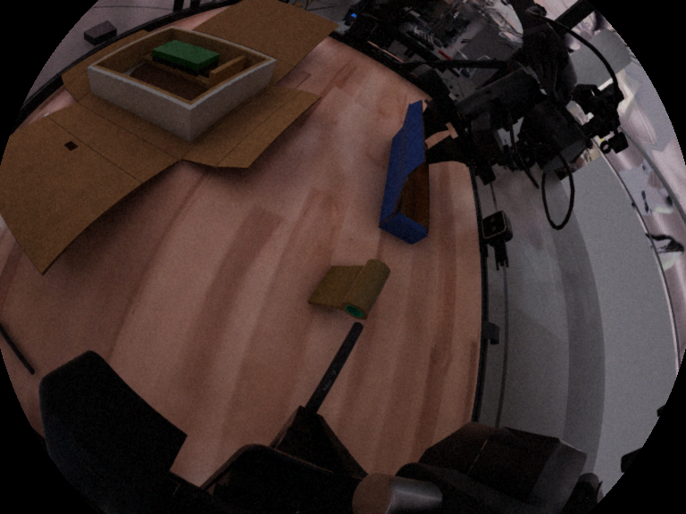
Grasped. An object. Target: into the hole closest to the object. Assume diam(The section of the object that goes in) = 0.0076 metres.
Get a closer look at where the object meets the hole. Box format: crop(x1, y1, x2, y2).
crop(290, 300, 390, 400)
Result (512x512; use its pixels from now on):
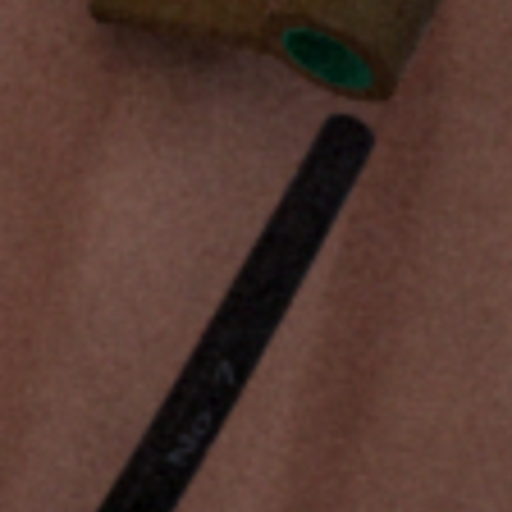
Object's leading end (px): [356, 119]
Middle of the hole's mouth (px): [326, 59]
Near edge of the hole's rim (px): [334, 42]
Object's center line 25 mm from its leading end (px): [261, 292]
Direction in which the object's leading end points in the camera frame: [0.47, -0.74, 0.48]
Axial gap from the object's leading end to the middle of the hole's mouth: 8.1 mm
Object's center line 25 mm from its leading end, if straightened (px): [261, 289]
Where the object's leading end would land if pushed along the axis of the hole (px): [385, 67]
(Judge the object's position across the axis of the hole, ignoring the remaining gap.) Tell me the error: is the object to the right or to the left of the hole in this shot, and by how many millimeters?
To the right, 7.2 millimeters
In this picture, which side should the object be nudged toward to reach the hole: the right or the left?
It should be nudged toward the left.
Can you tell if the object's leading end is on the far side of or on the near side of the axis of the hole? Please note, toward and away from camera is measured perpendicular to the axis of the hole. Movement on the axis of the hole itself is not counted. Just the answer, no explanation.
Near side
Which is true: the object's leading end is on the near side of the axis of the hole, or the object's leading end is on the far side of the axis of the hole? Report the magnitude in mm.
6.7 mm to the near side
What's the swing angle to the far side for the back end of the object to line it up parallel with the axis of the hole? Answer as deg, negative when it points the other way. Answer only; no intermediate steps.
-4
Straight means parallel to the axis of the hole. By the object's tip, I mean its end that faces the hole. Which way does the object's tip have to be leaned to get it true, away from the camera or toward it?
Away
